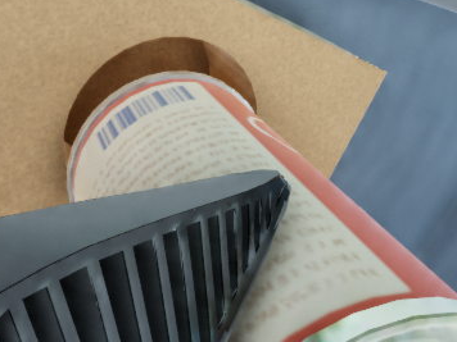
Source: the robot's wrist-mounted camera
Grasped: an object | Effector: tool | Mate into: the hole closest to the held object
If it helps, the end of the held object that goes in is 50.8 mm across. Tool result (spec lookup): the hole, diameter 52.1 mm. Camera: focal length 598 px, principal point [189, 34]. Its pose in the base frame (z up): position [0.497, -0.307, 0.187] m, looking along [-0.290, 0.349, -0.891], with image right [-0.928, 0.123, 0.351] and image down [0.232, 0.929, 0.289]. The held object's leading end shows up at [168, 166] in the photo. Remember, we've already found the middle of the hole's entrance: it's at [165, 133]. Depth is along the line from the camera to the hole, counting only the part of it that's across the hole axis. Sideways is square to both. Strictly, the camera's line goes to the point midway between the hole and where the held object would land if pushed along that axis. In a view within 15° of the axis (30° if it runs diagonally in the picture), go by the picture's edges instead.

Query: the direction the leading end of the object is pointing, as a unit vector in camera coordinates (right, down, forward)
[-0.32, -0.25, 0.92]
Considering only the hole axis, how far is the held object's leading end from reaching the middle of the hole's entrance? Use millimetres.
5.8 mm
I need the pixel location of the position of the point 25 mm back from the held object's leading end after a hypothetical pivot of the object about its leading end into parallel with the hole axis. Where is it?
[205, 223]
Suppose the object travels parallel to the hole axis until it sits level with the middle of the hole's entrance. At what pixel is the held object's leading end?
[161, 155]
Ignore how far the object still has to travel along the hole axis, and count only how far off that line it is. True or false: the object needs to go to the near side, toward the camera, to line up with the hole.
True
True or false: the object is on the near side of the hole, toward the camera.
False
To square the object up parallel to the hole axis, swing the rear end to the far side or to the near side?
Far side
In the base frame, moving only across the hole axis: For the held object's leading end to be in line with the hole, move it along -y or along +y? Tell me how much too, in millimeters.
6.0 mm -y
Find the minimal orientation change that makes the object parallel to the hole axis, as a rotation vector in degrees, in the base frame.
[-3, -2, 0]
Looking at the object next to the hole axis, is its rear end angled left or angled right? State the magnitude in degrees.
0 degrees
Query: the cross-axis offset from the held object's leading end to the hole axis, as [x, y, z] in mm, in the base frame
[-2.0, -6.0, 0.0]
